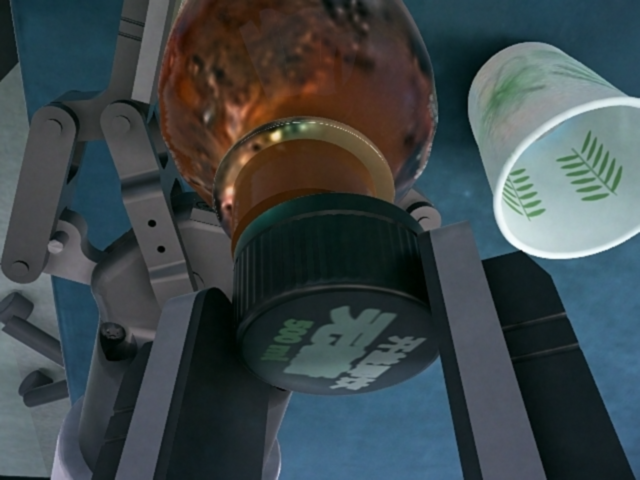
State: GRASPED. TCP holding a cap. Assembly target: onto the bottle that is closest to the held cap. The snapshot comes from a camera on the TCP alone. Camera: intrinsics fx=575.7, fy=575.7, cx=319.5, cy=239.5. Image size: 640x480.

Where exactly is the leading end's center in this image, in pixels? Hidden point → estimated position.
[332, 261]
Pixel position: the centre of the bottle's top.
[308, 252]
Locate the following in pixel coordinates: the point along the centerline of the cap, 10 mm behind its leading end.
[335, 314]
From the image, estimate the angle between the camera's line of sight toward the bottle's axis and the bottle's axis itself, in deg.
40.4
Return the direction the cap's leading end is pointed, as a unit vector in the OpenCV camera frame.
[-0.03, -0.75, 0.66]
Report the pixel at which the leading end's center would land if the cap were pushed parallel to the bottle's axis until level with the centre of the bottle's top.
[331, 249]
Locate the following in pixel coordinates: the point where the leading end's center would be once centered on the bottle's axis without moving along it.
[308, 265]
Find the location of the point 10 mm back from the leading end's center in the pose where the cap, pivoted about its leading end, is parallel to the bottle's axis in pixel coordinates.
[336, 307]
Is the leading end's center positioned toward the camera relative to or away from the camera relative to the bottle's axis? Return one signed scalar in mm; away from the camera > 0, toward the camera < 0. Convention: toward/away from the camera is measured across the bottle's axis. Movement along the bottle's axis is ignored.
-0.5
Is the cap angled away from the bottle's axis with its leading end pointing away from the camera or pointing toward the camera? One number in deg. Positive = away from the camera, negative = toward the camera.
-9.5
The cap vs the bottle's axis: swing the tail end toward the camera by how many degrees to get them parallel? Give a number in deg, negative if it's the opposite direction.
9.5
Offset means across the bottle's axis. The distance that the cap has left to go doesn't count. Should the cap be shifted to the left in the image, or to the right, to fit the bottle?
It should be shifted to the left.
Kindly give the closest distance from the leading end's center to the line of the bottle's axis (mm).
3.8
